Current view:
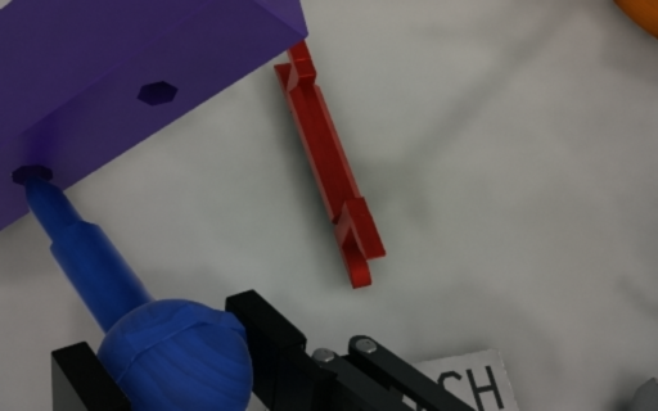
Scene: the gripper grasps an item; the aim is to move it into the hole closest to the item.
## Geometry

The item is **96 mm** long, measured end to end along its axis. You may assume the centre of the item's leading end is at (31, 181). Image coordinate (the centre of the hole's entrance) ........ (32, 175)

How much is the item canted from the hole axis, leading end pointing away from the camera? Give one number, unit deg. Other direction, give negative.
23
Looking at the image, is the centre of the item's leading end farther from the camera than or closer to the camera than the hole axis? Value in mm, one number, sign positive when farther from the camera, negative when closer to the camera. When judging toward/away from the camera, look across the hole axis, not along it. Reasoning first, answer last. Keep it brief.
Leading end at (31, 181), hole at (32, 175)
Gap along the axis ≈ 0.9 mm
Pushed straight in, it lands at (31, 178)
Its miss has a component of 3.1 px farther from the camera
Scale that way ≈ 1.98 px/mm
Offset = 3.1 / 1.98 = 1.6 mm
Answer: 1.6
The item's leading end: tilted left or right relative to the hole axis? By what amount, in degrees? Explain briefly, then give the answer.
Leading end at (31, 181)
50 mm back along its center line: (114, 296)
If it were straight, that would be at (46, 359)
The difference has a component of 70.7 px right
At about 4.39 px/mm, that's 70.7 / 4.39 = 16.1 mm
Its rear end leans asin(16.1 / 50) = 19° that way, so its leading end points left
Answer: 19° left
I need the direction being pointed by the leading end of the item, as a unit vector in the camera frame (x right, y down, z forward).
[-0.57, -0.55, 0.61]
